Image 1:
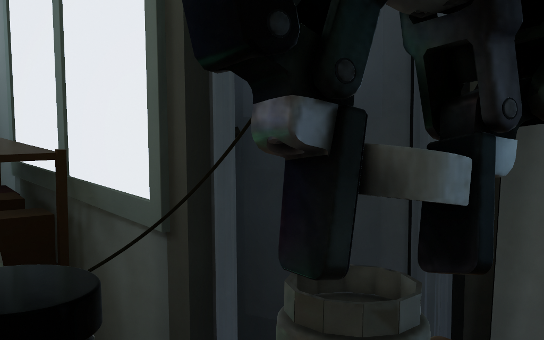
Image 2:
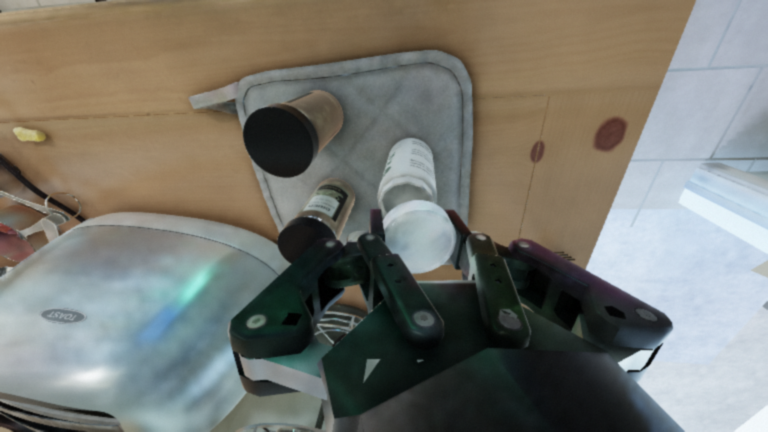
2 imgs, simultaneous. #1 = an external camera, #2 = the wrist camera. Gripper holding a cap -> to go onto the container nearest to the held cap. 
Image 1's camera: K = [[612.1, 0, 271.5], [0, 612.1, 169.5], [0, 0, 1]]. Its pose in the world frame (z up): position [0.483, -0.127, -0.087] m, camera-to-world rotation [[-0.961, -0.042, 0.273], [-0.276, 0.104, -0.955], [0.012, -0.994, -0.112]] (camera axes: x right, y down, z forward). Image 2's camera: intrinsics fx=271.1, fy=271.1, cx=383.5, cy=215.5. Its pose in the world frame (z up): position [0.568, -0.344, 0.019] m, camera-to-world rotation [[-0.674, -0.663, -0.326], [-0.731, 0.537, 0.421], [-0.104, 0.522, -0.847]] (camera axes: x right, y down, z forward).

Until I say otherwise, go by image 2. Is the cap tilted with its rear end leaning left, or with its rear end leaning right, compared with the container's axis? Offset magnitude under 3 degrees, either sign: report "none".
right

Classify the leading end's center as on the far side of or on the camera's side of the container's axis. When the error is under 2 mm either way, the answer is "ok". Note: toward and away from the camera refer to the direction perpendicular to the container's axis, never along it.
far side

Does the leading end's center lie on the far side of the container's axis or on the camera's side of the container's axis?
far side

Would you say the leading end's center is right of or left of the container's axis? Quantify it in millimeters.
6 mm right

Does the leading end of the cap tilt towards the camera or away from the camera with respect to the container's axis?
away

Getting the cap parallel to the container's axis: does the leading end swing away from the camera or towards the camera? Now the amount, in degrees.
4 degrees towards
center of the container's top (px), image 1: (352, 281)
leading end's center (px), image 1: (384, 196)
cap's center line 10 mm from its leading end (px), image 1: (388, 158)
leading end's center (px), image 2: (415, 232)
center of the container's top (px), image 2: (405, 206)
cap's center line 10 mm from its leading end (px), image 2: (418, 241)
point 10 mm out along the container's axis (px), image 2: (405, 214)
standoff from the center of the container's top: 23 mm
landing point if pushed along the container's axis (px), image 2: (415, 212)
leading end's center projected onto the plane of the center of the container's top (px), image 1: (381, 281)

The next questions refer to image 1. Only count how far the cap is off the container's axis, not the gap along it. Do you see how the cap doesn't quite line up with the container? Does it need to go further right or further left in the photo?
It needs to go further left.

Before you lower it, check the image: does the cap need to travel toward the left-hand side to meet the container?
Yes
